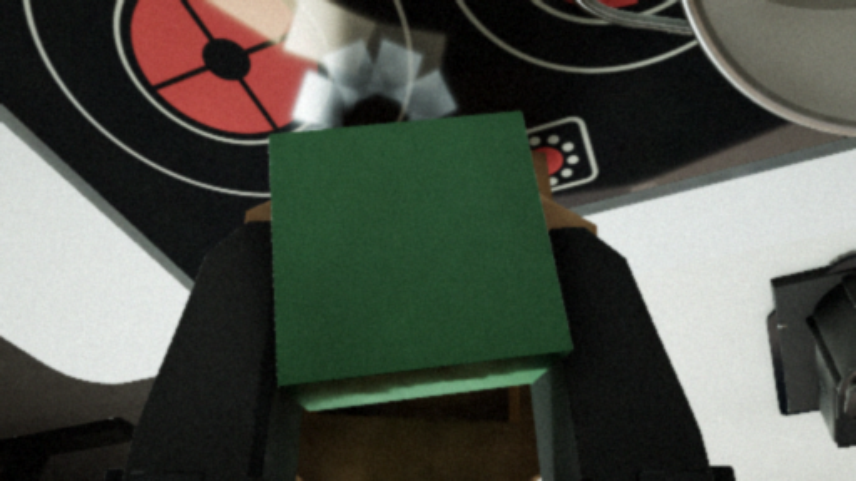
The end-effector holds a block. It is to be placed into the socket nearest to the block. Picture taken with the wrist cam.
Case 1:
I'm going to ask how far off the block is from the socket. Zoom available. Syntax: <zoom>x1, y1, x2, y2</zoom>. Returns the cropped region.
<zoom>190, 41, 630, 481</zoom>
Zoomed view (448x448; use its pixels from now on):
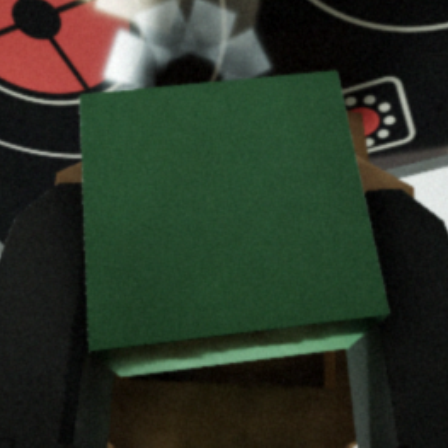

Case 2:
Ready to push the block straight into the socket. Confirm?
No. Roll the block 10 deg clockwise, as seen from its rear end. Then slide it straight in.

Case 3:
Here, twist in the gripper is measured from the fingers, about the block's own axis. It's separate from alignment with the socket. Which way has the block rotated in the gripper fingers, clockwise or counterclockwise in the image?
Counterclockwise

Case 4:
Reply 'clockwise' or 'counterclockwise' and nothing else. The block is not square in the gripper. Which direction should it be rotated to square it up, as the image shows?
clockwise
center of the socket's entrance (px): x=230, y=279
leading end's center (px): x=224, y=253
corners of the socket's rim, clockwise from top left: x=137, y=183, x=332, y=191, x=335, y=388, x=115, y=378
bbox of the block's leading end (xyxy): [107, 147, 352, 377]
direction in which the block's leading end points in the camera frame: [-0.03, 0.37, 0.93]
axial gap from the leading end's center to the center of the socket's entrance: 16 mm
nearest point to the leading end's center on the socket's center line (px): x=229, y=254
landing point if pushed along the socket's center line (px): x=225, y=278
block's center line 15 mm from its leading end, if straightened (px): x=222, y=224
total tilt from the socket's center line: 1 deg
